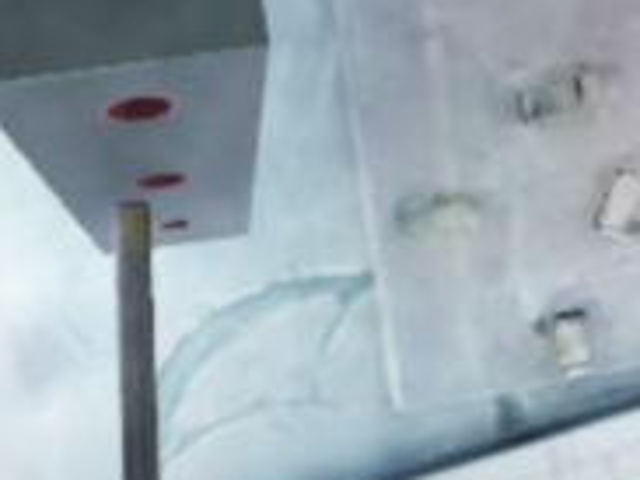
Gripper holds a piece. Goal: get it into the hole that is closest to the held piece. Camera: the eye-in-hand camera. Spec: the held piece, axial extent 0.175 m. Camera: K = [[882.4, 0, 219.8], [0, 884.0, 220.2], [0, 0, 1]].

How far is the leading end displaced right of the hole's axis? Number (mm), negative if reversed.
-5.2
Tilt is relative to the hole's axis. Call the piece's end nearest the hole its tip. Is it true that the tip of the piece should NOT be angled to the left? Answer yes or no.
no
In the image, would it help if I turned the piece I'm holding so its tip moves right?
No
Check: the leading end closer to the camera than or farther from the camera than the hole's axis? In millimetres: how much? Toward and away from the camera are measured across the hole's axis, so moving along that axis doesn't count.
0.6 mm closer
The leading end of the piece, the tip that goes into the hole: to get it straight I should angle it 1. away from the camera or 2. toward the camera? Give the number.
1
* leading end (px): x=131, y=201
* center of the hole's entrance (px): x=161, y=181
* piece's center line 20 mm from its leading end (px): x=135, y=324
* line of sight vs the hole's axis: 75 degrees
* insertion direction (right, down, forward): [-0.14, -0.97, 0.21]
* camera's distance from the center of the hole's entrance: 14.5 cm
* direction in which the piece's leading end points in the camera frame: [-0.03, -1.00, -0.03]
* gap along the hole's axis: 2.9 mm
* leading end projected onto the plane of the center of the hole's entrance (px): x=129, y=184
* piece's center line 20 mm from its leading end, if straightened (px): x=146, y=324
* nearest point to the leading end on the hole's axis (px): x=163, y=198
